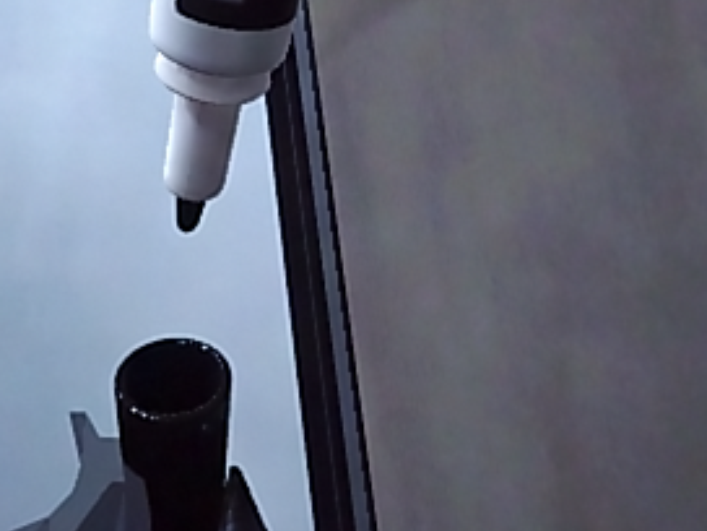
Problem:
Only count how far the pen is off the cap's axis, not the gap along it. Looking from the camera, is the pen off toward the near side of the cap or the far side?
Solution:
Far side

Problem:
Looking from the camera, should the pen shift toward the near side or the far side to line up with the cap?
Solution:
Near side

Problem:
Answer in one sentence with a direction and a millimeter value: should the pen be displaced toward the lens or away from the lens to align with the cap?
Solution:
It should be displaced 9 mm toward the lens.

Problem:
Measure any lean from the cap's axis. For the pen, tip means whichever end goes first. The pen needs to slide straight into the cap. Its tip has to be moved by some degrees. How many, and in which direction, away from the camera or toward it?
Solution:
8.3 degrees, toward the camera.

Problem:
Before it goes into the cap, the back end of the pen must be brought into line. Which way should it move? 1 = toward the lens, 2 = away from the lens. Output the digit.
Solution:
2

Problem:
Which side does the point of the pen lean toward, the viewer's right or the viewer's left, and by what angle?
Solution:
The viewer's left, 7.5°

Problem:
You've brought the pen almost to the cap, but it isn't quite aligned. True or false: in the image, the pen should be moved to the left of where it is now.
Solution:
True

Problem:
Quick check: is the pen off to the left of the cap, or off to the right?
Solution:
It's off to the right.

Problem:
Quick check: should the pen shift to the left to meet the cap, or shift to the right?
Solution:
It should shift to the left.
